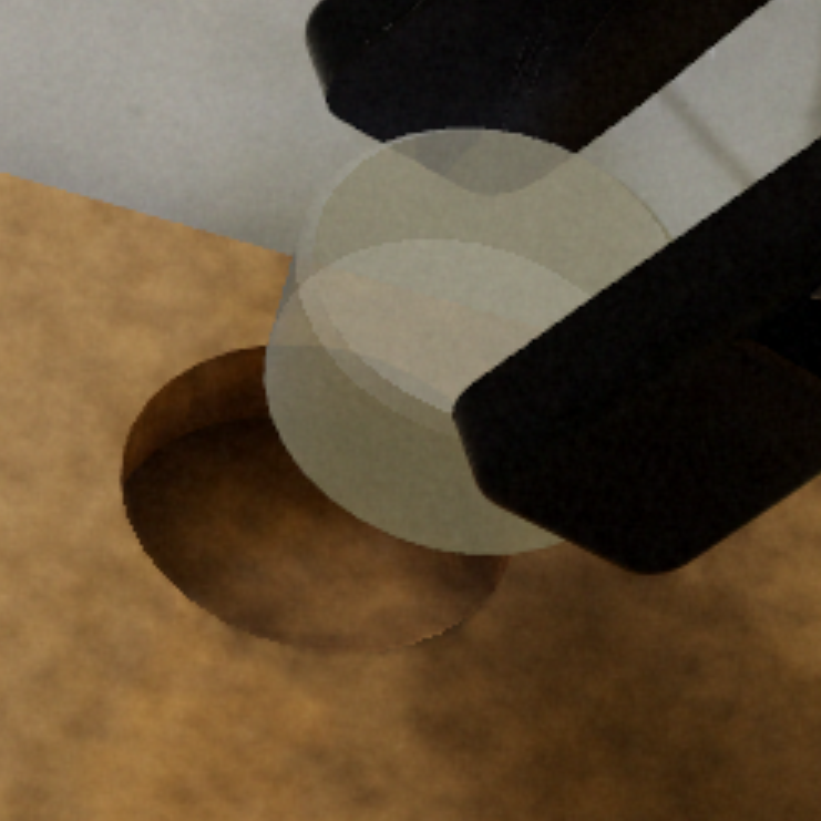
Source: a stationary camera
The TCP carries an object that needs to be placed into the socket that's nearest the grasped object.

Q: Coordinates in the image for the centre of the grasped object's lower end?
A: (459, 393)

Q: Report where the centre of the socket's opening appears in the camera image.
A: (319, 495)

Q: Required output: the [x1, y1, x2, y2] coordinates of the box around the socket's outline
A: [122, 344, 516, 652]

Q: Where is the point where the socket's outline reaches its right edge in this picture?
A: (514, 550)

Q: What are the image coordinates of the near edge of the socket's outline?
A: (276, 642)

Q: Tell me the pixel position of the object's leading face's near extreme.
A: (417, 544)

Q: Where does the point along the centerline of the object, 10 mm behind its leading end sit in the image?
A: (489, 303)

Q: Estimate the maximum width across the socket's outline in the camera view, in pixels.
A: 403 px

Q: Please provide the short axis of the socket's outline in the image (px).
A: 299 px

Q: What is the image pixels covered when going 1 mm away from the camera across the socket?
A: 10.9

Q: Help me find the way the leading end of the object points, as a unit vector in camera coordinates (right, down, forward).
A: [-0.12, 0.59, 0.80]

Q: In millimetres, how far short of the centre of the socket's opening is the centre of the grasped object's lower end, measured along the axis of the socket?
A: 9.5 mm

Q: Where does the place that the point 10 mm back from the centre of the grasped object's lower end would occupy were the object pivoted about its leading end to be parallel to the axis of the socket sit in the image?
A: (488, 295)

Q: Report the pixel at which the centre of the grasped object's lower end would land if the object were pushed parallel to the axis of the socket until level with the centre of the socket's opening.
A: (433, 483)

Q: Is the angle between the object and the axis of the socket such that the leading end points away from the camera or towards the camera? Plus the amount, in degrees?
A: away, 3°

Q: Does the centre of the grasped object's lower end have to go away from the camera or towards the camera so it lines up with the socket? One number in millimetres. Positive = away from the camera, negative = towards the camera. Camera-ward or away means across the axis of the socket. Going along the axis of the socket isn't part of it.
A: -3.9

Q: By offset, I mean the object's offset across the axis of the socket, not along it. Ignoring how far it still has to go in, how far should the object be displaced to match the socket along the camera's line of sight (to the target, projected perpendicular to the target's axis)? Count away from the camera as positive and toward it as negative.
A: -3.9 mm

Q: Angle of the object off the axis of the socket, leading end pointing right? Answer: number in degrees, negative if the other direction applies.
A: -1

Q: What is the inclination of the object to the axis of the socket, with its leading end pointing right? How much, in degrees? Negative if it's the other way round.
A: -1

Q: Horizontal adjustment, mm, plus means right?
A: -7.3 mm
